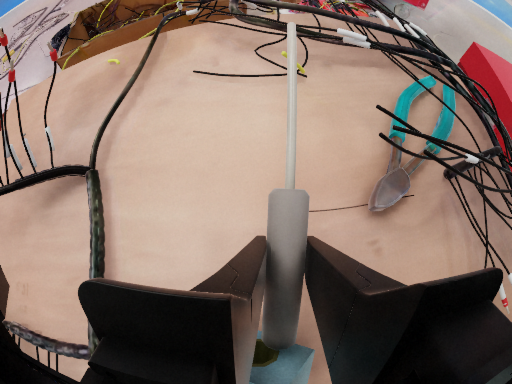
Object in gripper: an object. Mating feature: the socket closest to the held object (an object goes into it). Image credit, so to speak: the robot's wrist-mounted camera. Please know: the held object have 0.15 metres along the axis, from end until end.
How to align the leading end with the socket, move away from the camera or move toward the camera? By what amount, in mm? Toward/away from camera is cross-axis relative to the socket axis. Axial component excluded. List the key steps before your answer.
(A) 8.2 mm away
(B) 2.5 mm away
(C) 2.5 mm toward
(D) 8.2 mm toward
Leading end at (278, 342), socket at (255, 351)
Gap along the axis ≈ 0.4 mm
Pushed straight in, it lands at (278, 343)
Its miss has a component of 10.3 px away from the camera
Scale that way ≈ 1.26 px/mm
Offset = 10.3 / 1.26 = 8.2 mm
Answer: D
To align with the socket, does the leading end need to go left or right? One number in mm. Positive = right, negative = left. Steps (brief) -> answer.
Leading end at (278, 342), socket at (255, 351)
Gap along the axis ≈ 0.4 mm
Pushed straight in, it lands at (278, 343)
Its miss has a component of 22.2 px right
Scale that way ≈ 2.15 px/mm
Offset = 22.2 / 2.15 = 10.3 mm
Answer: -10.3
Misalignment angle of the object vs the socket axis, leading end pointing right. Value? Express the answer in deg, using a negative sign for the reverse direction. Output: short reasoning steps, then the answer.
Leading end at (278, 342)
50 mm back along its center line: (286, 245)
If it were straight, that would be at (288, 245)
The difference has a component of 1.9 px left
At about 2.41 px/mm, that's 1.9 / 2.41 = 0.8 mm
Its tail end leans asin(0.8 / 50) = 1° that way, so its leading end points right
Answer: 1
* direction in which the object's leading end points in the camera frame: [-0.04, 1.00, 0.05]
